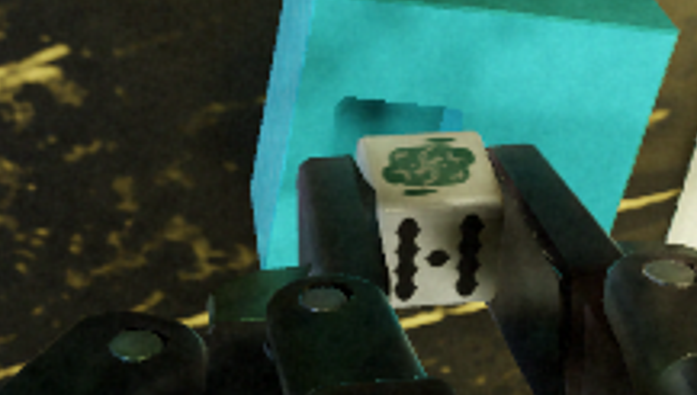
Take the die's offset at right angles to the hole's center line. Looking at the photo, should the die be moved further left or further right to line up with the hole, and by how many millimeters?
Further left, 2.3 mm

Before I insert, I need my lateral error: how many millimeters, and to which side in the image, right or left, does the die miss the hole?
2.3 mm, right

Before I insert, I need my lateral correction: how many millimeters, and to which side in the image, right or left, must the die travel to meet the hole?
2.3 mm, left

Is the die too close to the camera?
Yes.

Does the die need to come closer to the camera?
No.

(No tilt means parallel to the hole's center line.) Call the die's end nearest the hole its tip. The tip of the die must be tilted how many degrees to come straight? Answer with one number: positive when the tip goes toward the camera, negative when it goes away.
-3°

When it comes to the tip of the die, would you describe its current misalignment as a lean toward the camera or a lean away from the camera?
Toward

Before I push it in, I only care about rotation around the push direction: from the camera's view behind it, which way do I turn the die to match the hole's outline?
Clockwise

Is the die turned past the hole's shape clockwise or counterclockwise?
counterclockwise
